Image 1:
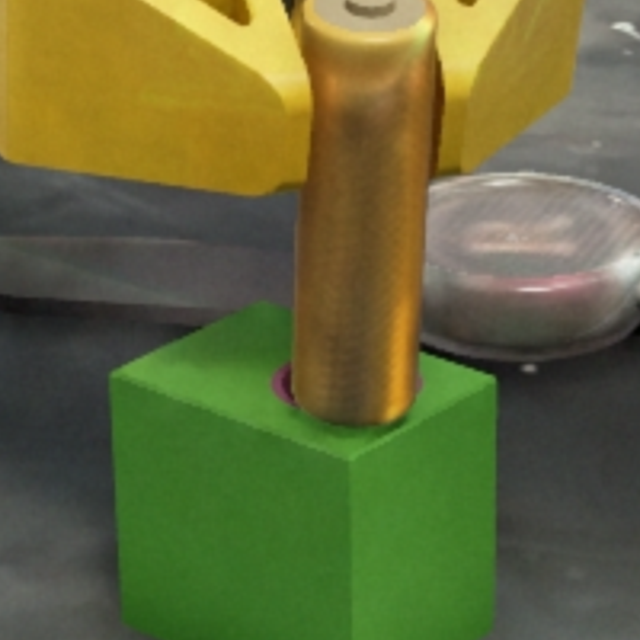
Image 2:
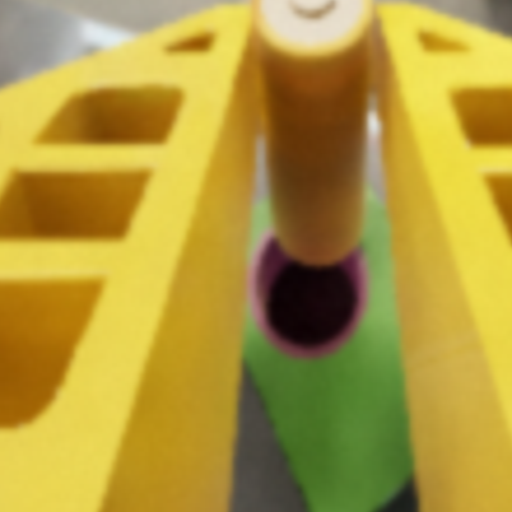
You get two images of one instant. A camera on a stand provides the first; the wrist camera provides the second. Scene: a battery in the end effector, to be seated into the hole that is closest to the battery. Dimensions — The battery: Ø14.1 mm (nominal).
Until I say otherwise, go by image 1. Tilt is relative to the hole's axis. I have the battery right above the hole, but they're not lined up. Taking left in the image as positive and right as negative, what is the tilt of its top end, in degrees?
-2°
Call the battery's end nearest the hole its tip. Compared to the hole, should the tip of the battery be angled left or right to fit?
Right.
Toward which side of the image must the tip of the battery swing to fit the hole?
Right
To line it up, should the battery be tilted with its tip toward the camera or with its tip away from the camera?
Tilt it 10° with its tip toward the camera.
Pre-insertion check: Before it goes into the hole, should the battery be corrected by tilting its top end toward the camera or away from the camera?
Its top end should be tilted 10° away from the camera.
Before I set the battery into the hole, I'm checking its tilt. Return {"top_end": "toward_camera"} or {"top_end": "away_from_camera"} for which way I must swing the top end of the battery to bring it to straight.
{"top_end": "away_from_camera"}
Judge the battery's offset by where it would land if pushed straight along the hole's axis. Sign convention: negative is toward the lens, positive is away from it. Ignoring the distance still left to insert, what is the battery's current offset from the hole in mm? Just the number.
-8
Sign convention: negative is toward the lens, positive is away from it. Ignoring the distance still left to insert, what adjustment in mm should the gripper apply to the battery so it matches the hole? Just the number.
8
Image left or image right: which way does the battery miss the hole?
Image right
